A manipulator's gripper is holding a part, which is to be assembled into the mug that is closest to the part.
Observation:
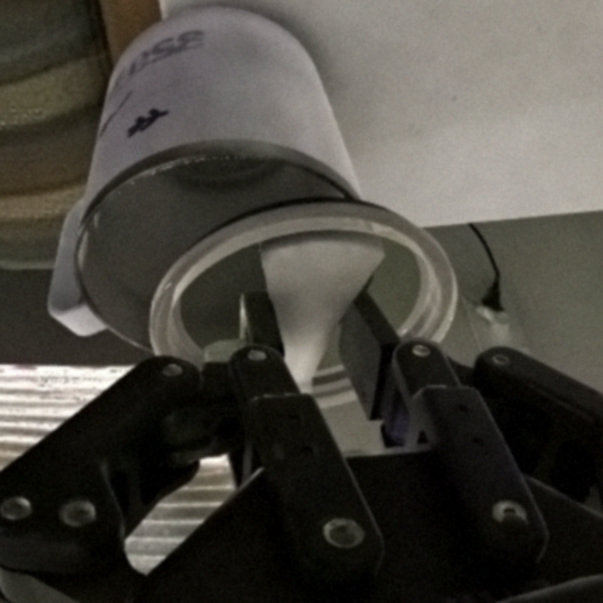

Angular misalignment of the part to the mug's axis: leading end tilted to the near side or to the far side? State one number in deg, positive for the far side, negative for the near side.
0.8
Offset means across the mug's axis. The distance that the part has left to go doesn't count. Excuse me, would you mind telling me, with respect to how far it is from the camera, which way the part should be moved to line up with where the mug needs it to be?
Nearer the camera
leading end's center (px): (302, 305)
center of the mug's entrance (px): (226, 278)
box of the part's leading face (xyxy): [162, 195, 436, 380]
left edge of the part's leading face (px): (163, 320)
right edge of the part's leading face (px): (436, 287)
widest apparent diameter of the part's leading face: 277 px
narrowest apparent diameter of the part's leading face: 180 px
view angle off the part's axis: 50.9°
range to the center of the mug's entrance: 16.7 cm
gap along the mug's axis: 2.6 mm
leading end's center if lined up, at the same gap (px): (226, 285)
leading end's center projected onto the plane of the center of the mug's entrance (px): (301, 298)
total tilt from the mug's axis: 0.9°
